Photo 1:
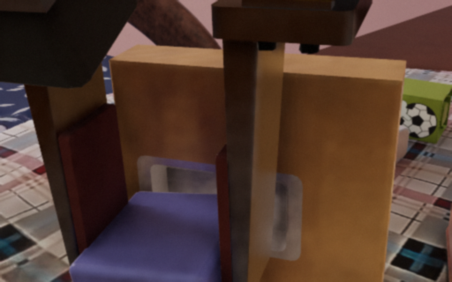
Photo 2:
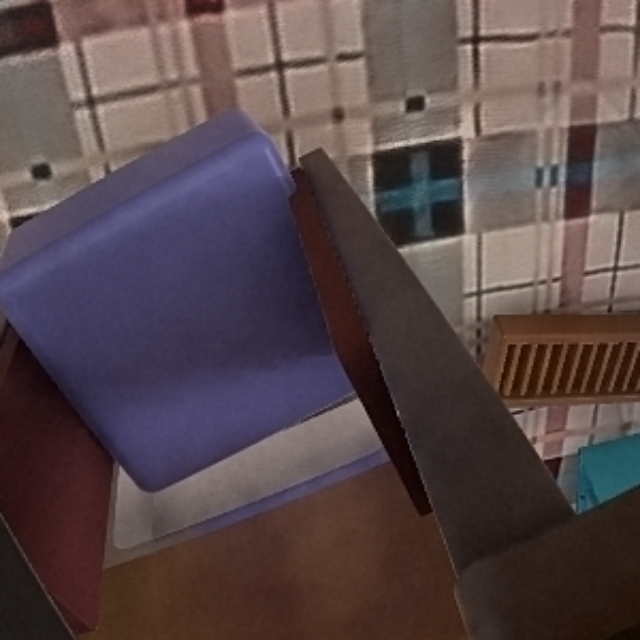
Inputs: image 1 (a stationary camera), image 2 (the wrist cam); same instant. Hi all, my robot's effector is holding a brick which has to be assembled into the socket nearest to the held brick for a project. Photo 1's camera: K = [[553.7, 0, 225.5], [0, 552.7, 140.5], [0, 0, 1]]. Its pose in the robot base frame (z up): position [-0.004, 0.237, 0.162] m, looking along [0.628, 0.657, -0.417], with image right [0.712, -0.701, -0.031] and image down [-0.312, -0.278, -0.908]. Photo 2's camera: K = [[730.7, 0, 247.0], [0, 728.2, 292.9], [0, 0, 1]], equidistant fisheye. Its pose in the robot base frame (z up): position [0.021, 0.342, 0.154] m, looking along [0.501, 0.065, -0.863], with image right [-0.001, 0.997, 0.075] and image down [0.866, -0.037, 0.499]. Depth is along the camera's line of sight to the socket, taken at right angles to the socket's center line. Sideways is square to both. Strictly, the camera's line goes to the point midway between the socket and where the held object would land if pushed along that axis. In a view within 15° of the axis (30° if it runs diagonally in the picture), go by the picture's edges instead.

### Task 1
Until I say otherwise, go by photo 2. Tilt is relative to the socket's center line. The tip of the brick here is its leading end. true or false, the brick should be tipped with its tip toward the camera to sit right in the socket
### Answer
false

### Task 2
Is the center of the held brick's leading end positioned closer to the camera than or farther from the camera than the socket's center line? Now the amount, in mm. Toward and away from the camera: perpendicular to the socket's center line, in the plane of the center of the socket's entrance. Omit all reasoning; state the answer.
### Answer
0.4 mm farther

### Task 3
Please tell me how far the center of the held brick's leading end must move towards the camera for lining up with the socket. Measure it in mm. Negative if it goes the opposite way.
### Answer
0.4

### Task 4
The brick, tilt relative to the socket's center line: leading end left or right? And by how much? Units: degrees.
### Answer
0.7° left

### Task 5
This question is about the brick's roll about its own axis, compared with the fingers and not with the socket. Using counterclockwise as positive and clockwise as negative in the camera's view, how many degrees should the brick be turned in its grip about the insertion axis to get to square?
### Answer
-7.6°

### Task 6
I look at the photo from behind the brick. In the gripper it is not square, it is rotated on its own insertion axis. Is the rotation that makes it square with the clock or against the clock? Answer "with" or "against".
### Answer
with

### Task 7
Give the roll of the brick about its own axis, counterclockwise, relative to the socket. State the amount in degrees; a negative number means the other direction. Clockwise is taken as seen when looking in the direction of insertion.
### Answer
7.4

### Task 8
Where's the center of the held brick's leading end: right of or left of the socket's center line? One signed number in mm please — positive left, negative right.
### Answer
-5.2

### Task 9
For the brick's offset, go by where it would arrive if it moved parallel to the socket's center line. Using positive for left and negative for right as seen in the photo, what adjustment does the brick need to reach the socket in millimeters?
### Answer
+5.2 mm
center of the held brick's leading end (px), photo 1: (197, 217)
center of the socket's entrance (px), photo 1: (217, 207)
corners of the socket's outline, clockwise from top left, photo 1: (149, 163), (287, 181), (286, 253), (156, 230)
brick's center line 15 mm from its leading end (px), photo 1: (178, 246)
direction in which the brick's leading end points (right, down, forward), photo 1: [0.33, -0.43, 0.84]
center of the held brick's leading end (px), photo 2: (253, 406)
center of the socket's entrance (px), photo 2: (239, 446)
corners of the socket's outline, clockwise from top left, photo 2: (120, 444), (356, 342), (392, 444), (112, 553)
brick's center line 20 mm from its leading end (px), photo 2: (191, 305)
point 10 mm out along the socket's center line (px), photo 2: (209, 402)
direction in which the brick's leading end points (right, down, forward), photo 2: [0.44, 0.78, 0.45]
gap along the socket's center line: 4.5 mm
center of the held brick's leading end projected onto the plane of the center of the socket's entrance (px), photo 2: (266, 426)
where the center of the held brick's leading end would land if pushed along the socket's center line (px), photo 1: (203, 210)
